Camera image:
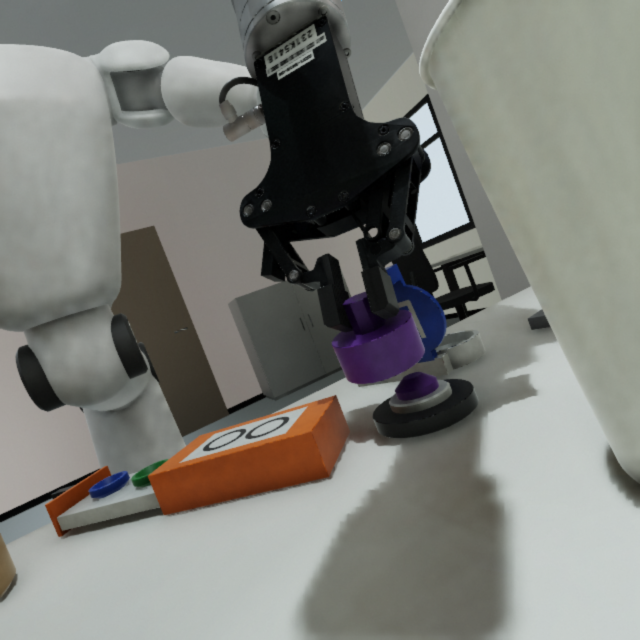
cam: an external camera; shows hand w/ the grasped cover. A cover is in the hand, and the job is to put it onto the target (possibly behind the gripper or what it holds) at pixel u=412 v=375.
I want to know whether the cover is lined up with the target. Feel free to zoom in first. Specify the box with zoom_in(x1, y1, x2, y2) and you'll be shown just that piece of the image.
zoom_in(280, 270, 460, 450)
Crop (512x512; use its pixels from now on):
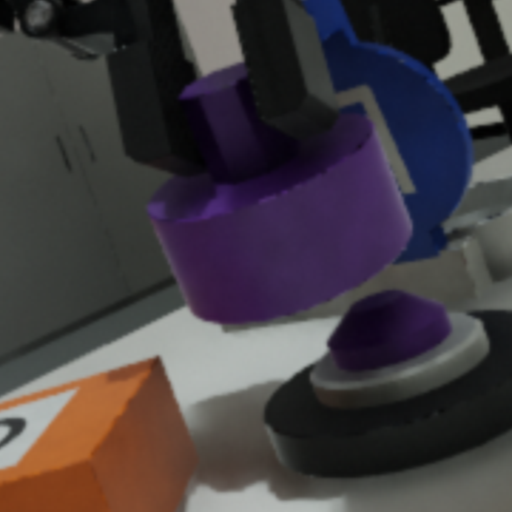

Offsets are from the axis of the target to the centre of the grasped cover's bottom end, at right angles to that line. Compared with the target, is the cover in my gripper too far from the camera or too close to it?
It's too close to the camera.

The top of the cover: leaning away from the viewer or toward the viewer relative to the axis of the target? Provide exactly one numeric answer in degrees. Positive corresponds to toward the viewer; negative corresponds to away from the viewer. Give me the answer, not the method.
+9

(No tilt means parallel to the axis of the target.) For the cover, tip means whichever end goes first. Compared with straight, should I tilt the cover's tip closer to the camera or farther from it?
Closer to the camera.

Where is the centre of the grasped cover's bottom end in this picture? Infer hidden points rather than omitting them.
[298, 263]

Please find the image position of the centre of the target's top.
[376, 300]

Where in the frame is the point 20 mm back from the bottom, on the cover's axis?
[252, 152]

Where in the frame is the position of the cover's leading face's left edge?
[188, 304]

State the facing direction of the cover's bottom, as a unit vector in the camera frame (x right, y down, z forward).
[0.39, 0.90, 0.21]

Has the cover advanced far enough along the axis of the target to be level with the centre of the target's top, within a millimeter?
No

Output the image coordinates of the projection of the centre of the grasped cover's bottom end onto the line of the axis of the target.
[353, 240]

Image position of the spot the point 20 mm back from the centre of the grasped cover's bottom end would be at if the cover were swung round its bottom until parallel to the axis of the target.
[254, 147]

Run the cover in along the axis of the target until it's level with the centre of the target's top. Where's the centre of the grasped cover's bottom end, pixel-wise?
[320, 324]
